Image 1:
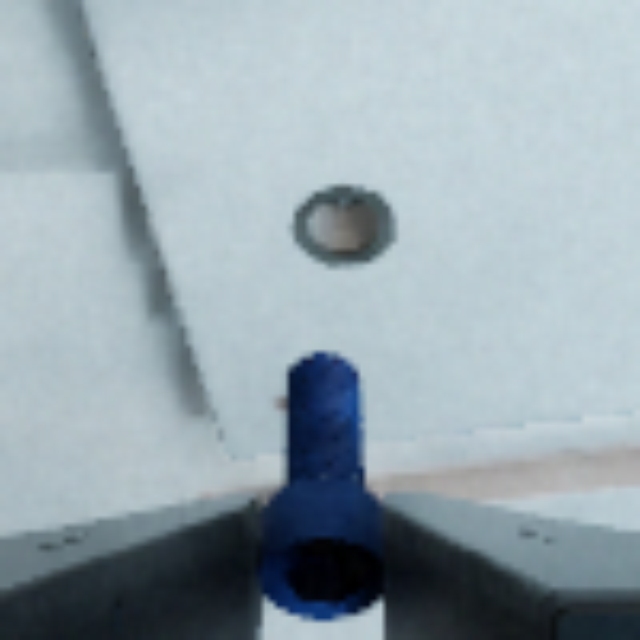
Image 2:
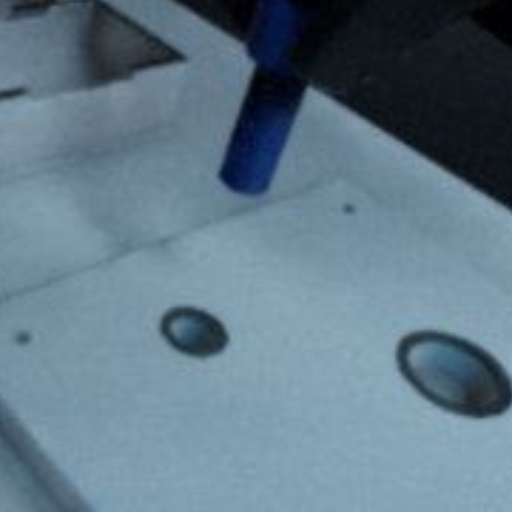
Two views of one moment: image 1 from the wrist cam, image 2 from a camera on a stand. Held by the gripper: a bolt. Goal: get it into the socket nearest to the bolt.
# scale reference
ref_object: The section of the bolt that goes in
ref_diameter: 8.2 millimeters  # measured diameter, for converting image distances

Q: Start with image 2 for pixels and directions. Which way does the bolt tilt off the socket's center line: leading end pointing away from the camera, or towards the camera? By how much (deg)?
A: Towards, 0.3°
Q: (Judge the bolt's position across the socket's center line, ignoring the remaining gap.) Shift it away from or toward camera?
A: Toward
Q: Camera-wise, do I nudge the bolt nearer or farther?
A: nearer
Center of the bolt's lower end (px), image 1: (323, 379)
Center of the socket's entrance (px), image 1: (344, 226)
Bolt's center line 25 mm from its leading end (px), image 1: (323, 554)
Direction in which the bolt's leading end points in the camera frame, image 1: [0.07, -0.71, 0.70]
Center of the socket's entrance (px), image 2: (194, 331)
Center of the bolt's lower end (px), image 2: (243, 182)
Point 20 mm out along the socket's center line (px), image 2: (224, 243)
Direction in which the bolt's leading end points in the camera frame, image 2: [-0.16, 0.70, 0.70]
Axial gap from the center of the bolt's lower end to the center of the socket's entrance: 30 mm
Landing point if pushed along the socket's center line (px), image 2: (195, 320)
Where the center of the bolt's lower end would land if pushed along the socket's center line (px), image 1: (324, 214)
